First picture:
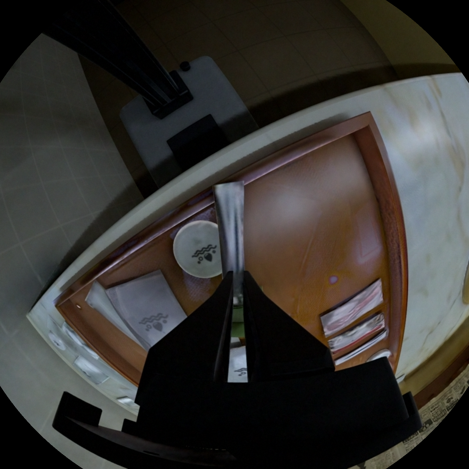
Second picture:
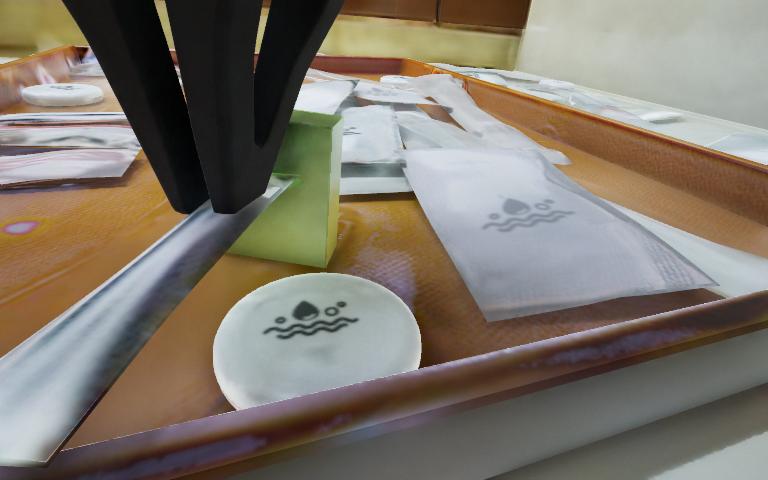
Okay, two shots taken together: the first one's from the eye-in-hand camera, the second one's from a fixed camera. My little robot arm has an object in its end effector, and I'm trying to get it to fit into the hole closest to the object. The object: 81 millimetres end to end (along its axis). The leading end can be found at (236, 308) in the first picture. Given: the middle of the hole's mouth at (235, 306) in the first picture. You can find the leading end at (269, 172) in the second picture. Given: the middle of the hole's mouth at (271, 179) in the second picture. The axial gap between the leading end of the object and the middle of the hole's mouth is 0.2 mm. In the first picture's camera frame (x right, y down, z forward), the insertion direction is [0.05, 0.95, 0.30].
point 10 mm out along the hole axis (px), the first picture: (234, 294)
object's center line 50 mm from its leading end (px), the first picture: (231, 237)
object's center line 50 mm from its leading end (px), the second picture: (154, 278)
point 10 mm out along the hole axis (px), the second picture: (256, 193)
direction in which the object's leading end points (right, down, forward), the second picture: [0.12, -0.48, 0.87]
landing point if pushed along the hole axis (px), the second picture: (269, 172)
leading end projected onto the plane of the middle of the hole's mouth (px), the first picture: (236, 308)
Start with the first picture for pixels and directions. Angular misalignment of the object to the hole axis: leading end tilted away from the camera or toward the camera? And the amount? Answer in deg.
0°
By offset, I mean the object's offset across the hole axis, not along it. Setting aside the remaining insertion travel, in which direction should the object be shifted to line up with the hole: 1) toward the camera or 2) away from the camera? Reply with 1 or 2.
2
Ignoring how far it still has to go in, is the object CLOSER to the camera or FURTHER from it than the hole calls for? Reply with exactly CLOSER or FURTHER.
CLOSER
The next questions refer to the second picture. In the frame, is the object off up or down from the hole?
up
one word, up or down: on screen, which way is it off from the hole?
up
